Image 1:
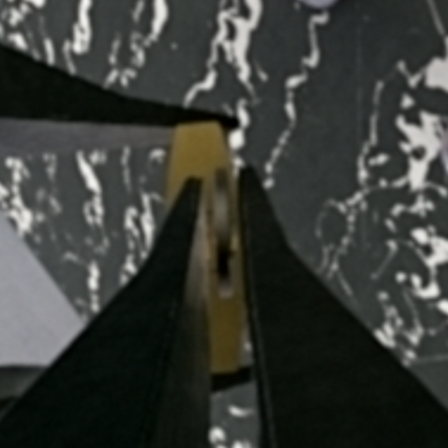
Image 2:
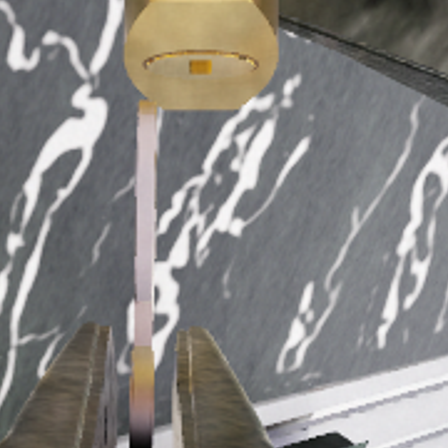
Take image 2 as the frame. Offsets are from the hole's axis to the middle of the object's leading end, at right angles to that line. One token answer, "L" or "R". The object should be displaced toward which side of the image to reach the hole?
R
